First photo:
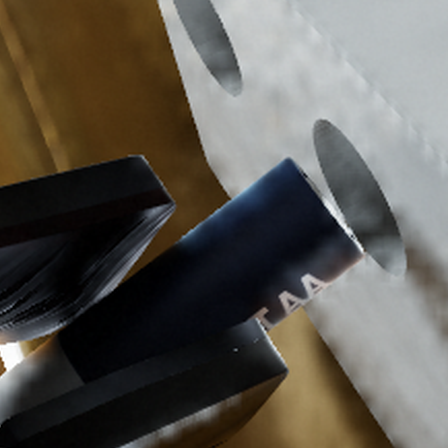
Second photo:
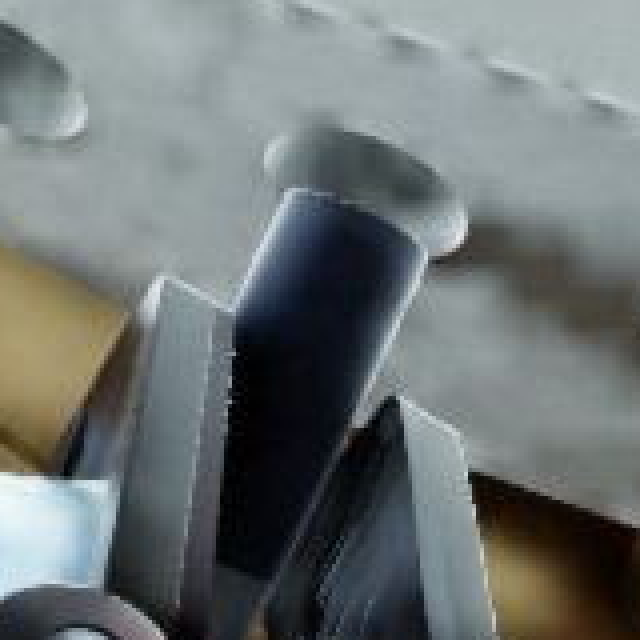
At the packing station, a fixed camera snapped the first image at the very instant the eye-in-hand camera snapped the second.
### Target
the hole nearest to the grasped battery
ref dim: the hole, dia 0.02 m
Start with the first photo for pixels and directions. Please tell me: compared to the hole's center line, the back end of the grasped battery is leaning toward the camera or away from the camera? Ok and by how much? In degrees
Away, 16°
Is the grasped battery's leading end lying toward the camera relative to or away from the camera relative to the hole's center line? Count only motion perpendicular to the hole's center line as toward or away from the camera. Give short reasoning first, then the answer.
The first photo: leading end at (329, 204), hole at (358, 198)
The second photo: leading end at (359, 221), hole at (363, 197)
Let g be the gap along the axis, d the offset away from the first photo's camera, and s the offset downward in the first photo
s ≈ -0.9 mm
In the first photo it looks 3.1 mm out along the axis: 0.97 g + 0.26 d = 3.1
In the second photo it looks 0.5 mm across the axis (right is positive): -0.58 d + 0.82 s = 0.5
Solving: g = 3.8 mm, d = -2.1 mm
Answer: Toward
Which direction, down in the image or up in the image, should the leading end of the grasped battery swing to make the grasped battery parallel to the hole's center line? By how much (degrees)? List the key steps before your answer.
Leading end at (329, 204)
20 mm back along its center line: (186, 314)
If it were straight, that would be at (171, 289)
The difference has a component of 29.7 px down in the image
At about 9.16 px/mm, that's 29.7 / 9.16 = 3.2 mm
Its back end leans asin(3.2 / 20) = 9° that way, so its leading end points up in the image
Answer: Down, 9°
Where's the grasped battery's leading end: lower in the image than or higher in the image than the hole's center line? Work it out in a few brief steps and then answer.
Leading end at (329, 204), hole at (358, 198)
Gap along the axis ≈ 3.8 mm
Pushed straight in, it lands at (359, 188)
Its miss has a component of 8.1 px up in the image
Scale that way ≈ 8.94 px/mm
Offset = 8.1 / 8.94 = 0.9 mm
Answer: Higher
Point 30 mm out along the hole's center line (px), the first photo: (121, 325)
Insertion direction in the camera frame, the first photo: [0.84, -0.46, 0.29]
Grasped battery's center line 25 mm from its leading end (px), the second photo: (240, 474)
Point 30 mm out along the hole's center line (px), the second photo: (238, 483)
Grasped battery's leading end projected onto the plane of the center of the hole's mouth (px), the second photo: (373, 188)
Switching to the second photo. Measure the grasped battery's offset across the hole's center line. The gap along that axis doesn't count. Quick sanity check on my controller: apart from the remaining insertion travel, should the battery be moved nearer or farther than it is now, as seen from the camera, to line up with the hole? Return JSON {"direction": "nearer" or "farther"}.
{"direction": "farther"}
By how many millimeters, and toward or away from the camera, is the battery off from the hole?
2.3 mm toward the camera.
